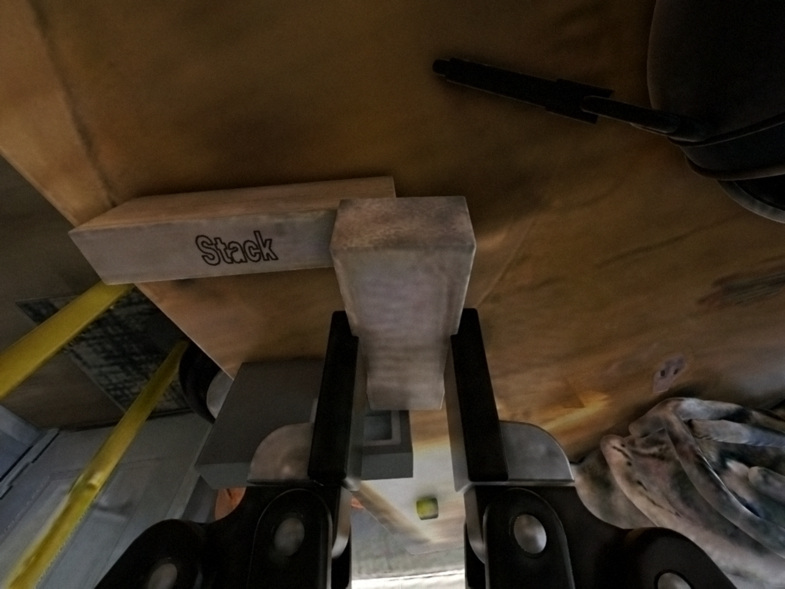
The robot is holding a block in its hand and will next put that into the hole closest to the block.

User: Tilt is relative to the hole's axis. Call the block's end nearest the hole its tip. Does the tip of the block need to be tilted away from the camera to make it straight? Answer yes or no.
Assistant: no
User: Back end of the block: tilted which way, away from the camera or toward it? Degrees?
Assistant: Toward the camera, 14°
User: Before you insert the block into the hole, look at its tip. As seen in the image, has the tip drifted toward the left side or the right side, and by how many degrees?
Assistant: The right side, 2 degrees
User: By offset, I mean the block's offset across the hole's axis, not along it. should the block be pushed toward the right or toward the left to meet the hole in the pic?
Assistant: toward the left
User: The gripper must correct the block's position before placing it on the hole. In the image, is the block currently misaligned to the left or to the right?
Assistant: To the right
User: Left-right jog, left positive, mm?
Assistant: 19.2 mm
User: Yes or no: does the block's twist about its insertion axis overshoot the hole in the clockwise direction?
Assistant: Yes
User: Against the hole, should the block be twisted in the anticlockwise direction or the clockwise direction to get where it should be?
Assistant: anticlockwise
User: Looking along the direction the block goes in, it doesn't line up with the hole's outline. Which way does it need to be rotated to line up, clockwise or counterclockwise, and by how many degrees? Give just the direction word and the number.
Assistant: counterclockwise 4
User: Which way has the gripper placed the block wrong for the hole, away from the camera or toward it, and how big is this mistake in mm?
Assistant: Away from the camera, 7.1 mm.
